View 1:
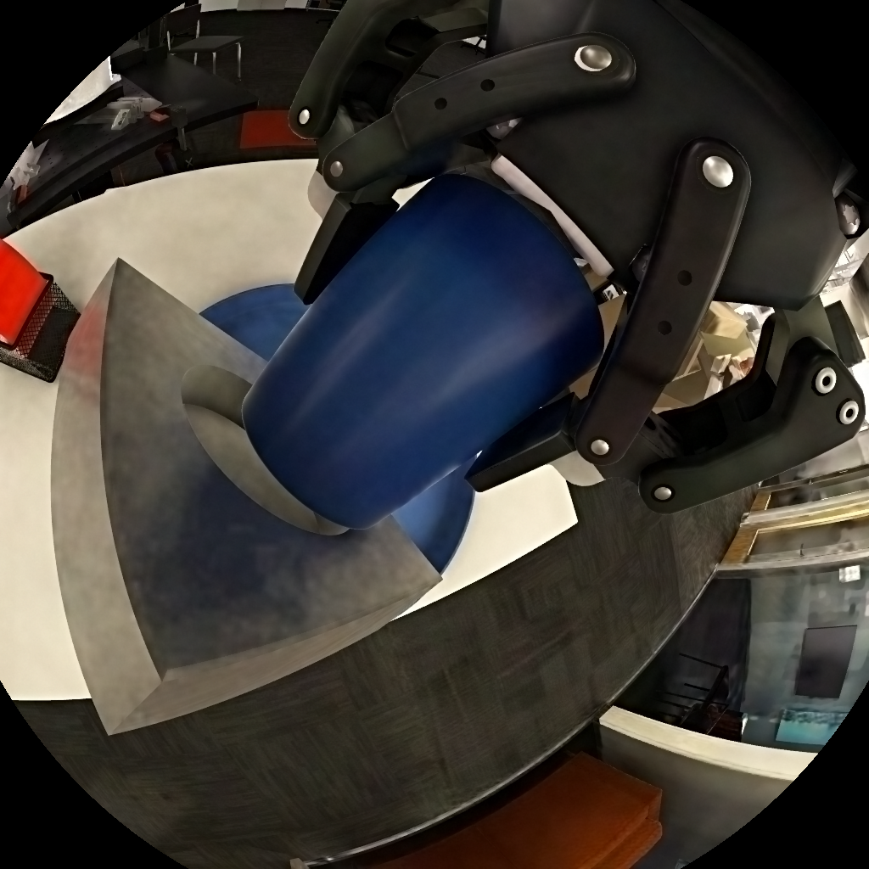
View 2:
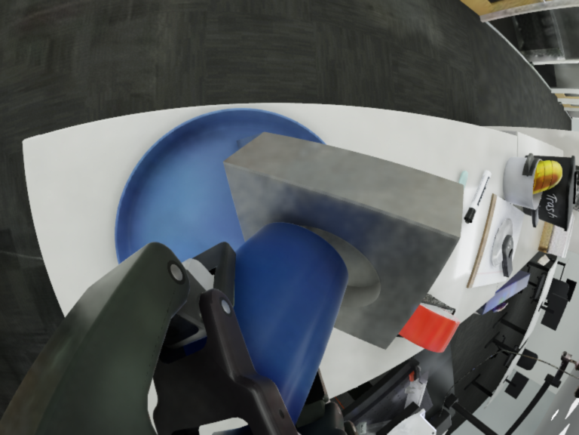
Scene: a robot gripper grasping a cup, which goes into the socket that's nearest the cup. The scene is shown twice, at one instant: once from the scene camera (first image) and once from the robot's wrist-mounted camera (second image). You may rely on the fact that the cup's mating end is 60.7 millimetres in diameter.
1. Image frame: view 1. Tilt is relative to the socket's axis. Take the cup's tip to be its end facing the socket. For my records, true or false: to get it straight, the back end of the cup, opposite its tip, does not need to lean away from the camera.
False
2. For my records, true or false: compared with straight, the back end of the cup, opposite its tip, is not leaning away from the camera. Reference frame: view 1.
True
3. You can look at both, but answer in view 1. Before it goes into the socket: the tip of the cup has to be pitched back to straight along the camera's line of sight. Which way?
Toward the lens
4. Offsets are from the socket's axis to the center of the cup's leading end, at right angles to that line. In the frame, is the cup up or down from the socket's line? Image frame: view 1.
It's down from the line in the frame.
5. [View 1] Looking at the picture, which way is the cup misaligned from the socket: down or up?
Down
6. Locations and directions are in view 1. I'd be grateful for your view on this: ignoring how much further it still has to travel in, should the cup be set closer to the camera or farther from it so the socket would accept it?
closer
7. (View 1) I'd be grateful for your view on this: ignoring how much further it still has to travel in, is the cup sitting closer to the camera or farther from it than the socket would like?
farther
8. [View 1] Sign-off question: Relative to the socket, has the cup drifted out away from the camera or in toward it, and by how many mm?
Out away from the camera, 7.5 mm
